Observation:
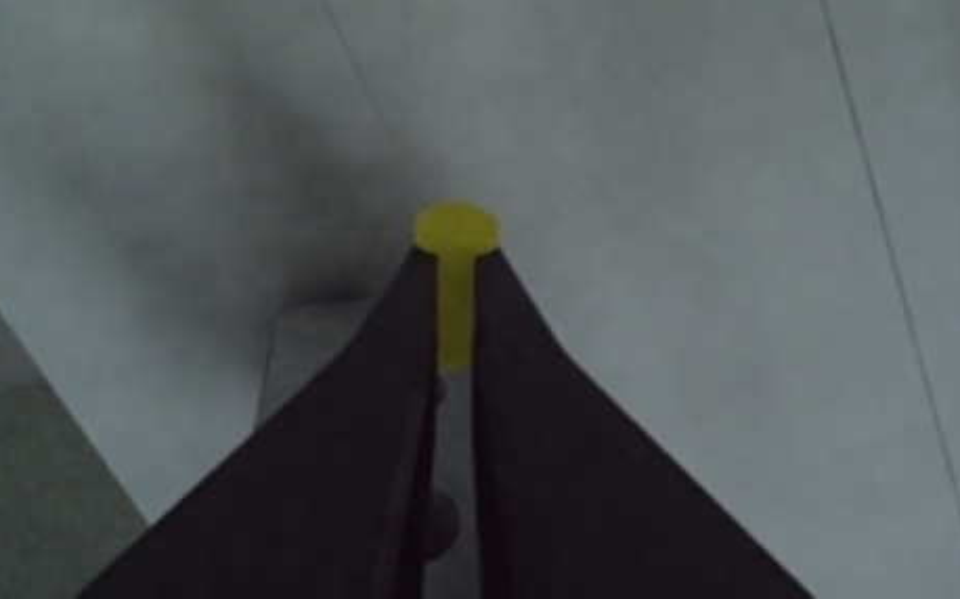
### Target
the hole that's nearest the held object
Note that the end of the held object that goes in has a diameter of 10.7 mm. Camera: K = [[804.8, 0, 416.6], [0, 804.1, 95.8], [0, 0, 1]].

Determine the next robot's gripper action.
Swing the held object's tail end 6° left and 3° away from the camera, pivoting on its leading end. Shift the held object 7 mm left. Then push it straight in.

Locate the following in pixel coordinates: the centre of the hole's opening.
[414, 522]

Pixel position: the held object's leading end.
[448, 363]

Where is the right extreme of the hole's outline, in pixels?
[461, 517]

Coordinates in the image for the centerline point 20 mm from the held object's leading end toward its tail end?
[456, 247]

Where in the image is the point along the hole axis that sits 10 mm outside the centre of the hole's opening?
[409, 473]

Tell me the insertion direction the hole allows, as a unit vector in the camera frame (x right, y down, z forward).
[0.08, 0.93, 0.35]

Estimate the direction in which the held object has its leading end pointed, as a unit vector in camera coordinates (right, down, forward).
[-0.04, 0.92, 0.39]

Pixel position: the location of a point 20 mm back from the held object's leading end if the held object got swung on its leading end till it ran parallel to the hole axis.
[439, 244]
